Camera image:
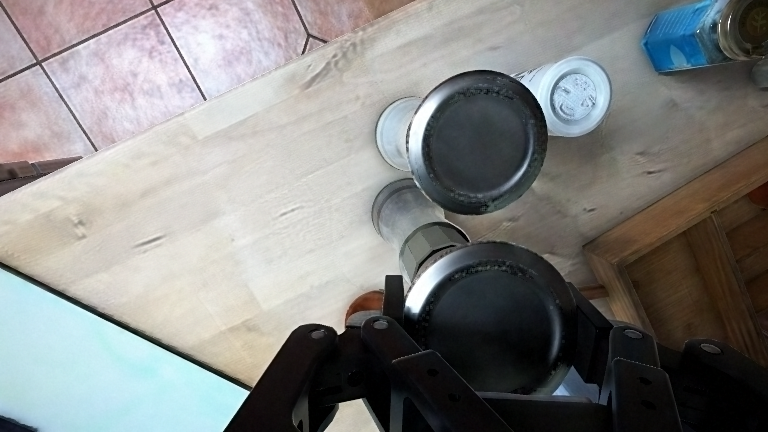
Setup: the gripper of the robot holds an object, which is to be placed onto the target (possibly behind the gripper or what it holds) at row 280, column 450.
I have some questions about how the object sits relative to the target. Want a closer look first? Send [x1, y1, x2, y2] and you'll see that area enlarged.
[370, 160, 620, 410]
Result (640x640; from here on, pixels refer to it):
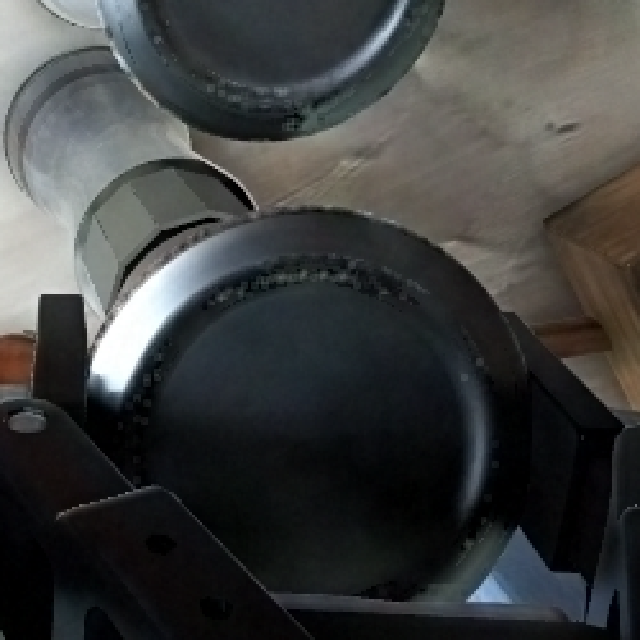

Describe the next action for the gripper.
Swing the object's back end 6° to the right and 12° toward the bottom of the picture, pivoting on its leading end. Then slide it straight on.

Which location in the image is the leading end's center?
(230, 344)

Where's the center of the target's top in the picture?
(207, 308)

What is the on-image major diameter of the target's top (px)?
203 px

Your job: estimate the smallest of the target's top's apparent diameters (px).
181 px

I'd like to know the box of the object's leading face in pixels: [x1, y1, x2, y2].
[106, 220, 354, 468]

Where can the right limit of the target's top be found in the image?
(305, 304)

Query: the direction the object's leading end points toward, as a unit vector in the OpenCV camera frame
[0.01, -0.03, 1.00]

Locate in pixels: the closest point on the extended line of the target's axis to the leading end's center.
(229, 341)

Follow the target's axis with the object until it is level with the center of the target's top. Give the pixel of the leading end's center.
(207, 311)
